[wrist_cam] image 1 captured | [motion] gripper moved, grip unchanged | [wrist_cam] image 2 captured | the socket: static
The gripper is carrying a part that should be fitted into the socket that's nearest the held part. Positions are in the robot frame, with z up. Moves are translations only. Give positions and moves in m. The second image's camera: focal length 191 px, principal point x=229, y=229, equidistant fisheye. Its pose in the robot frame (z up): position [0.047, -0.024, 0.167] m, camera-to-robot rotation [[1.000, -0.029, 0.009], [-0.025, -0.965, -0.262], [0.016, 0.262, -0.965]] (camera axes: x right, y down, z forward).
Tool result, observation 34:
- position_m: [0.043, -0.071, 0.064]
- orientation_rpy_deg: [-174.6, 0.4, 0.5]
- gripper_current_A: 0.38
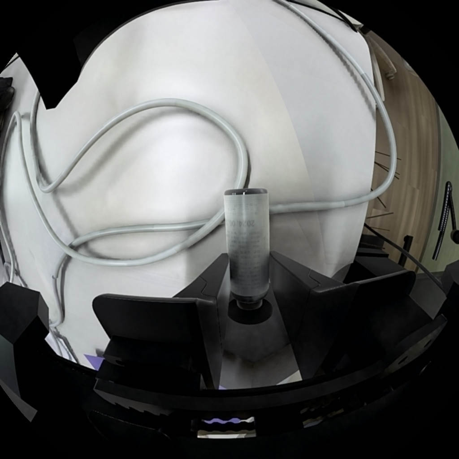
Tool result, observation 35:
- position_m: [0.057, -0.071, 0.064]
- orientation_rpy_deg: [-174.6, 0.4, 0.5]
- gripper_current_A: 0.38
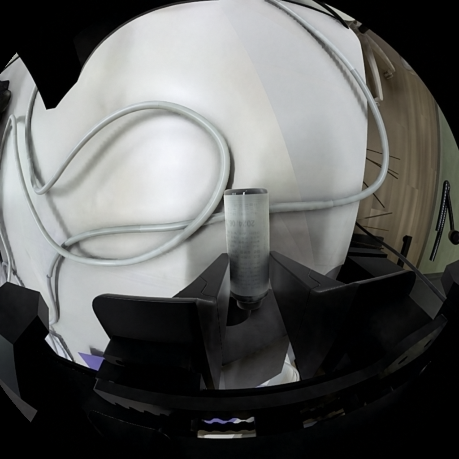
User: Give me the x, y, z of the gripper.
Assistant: [0.057, -0.071, 0.064]

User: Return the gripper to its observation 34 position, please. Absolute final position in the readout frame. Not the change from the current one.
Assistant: [0.043, -0.071, 0.064]
